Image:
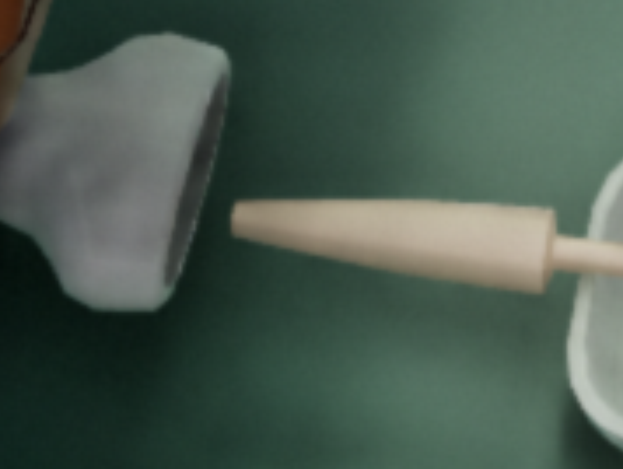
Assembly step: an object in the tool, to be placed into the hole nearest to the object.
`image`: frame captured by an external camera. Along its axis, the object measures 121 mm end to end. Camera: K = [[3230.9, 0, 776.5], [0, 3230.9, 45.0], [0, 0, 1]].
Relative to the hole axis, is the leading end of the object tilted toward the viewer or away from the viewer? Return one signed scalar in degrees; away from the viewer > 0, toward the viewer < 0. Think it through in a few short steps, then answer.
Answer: If it were straight, the object would be seen about 83° from end-on
It's seen about 79° from end-on
Its back end leans 83 - 79 = 4° toward the viewer, so its leading end points away from the viewer
Answer: +4
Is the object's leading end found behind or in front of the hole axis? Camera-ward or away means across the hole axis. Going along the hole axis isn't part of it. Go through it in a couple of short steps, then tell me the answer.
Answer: Leading end at (235, 218), hole at (195, 177)
Gap along the axis ≈ 4.4 mm
Pushed straight in, it lands at (178, 209)
Its miss has a component of 10.5 px toward the viewer
Scale that way ≈ 1.82 px/mm
Offset = 10.5 / 1.82 = 5.8 mm
Answer: in front
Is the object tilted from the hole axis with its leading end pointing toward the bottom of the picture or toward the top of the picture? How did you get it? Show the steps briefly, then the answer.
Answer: Leading end at (235, 218)
30 mm back along its center line: (619, 259)
If it were straight, that would be at (617, 280)
The difference has a component of 21.4 px toward the top of the picture
At about 12.92 px/mm, that's 21.4 / 12.92 = 1.7 mm
Its back end leans asin(1.7 / 30) = 3° that way, so its leading end points toward the bottom of the picture
Answer: down
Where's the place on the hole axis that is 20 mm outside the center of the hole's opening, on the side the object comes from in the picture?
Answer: (444, 218)
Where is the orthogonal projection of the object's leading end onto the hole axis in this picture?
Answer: (250, 186)
